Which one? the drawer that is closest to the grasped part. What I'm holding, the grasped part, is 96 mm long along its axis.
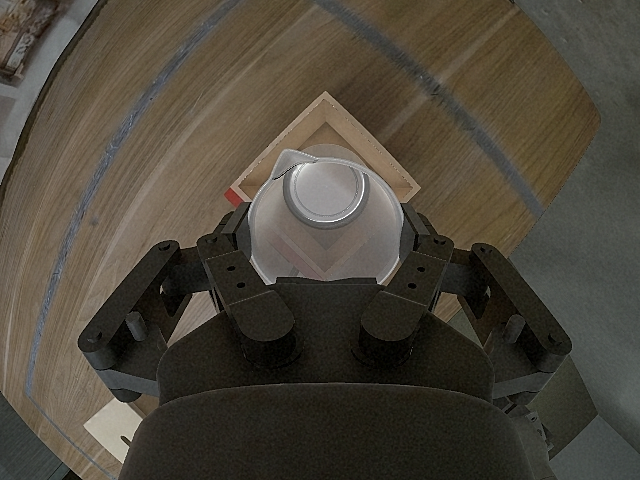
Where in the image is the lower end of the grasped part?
(326, 186)
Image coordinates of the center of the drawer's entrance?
(324, 185)
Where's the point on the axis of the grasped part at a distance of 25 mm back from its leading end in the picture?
(326, 195)
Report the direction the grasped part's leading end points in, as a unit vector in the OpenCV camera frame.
[0.02, -0.42, 0.91]
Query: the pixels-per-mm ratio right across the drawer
1.3
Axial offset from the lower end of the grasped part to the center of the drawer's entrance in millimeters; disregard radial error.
Can't tell exactly when looking along the axis: about 2 to 27 mm. A look from the side would settle it.
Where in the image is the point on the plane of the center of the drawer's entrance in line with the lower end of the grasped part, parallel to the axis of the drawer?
(326, 186)
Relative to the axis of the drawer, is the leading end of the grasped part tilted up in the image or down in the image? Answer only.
Up
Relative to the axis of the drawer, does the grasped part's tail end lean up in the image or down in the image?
Down
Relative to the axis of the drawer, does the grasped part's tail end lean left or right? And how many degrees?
0°
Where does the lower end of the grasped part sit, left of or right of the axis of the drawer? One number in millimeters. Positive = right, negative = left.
1.1
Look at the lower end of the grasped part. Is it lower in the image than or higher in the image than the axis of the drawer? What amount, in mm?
1.2 mm lower
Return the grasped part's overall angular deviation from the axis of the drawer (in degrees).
15
